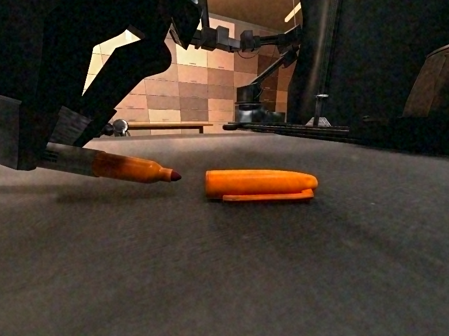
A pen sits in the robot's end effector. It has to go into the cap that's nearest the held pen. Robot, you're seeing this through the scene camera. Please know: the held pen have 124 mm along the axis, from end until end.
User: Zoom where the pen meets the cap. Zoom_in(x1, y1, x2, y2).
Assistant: zoom_in(110, 130, 230, 250)
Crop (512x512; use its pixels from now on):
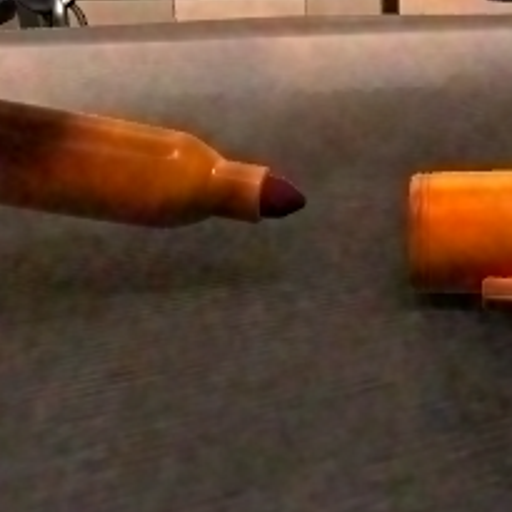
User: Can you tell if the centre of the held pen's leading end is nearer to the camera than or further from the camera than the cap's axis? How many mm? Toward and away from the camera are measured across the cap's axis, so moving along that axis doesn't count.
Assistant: Unclear from this view: somewhere between 1.0 mm nearer and 13.0 mm further. A closer look or another angle would help.
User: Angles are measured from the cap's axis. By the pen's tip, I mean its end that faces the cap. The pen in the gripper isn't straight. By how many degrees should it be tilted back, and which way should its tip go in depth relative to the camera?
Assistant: 4°, tip toward the camera
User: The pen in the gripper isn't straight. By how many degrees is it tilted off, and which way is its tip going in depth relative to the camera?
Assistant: 4°, tip away from the camera
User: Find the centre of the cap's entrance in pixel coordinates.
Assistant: [413, 232]
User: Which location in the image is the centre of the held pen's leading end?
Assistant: [306, 202]
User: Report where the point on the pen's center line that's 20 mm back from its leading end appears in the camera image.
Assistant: [122, 172]
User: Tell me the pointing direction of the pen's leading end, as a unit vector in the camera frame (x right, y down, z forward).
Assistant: [0.98, 0.17, 0.09]
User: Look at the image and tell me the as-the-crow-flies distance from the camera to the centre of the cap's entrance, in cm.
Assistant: 7.9 cm
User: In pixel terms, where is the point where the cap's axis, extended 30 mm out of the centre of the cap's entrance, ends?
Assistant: [139, 236]
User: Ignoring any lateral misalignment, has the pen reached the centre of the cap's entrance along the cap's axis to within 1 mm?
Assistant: No
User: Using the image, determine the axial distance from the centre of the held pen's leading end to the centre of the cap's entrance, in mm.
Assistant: 12.0
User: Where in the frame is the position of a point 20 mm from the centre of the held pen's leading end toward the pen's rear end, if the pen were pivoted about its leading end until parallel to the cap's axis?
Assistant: [125, 205]
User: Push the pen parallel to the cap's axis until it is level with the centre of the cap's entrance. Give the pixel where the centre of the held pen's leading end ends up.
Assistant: [413, 201]
